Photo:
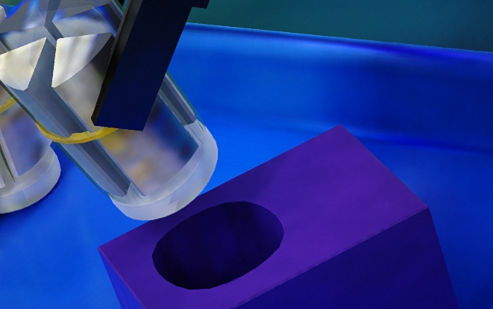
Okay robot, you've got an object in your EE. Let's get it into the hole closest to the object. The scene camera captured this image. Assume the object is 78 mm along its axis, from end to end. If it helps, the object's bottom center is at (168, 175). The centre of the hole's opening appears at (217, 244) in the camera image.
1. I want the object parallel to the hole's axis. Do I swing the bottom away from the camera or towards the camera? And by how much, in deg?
Towards, 8°
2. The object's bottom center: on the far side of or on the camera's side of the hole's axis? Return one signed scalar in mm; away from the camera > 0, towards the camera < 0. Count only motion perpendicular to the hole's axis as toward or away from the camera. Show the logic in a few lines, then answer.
Bottom at (168, 175), hole at (217, 244)
Gap along the axis ≈ 18.7 mm
Pushed straight in, it lands at (185, 222)
Its miss has a component of 32.0 px away from the camera
Scale that way ≈ 1.83 px/mm
Offset = 32.0 / 1.83 = 17.5 mm
Answer: 17.5
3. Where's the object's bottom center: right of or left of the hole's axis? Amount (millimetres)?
Left, 6.9 mm
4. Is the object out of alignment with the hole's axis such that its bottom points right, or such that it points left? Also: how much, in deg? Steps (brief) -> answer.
Bottom at (168, 175)
50 mm back along its center line: (84, 72)
If it were straight, that would be at (118, 41)
The difference has a component of 42.4 px left
At about 3.4 px/mm, that's 42.4 / 3.4 = 12.5 mm
Its top leans asin(12.5 / 50) = 14° that way, so its bottom points right
Answer: Right, 14°
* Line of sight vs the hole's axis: 55°
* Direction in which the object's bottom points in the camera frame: [0.47, 0.60, 0.65]
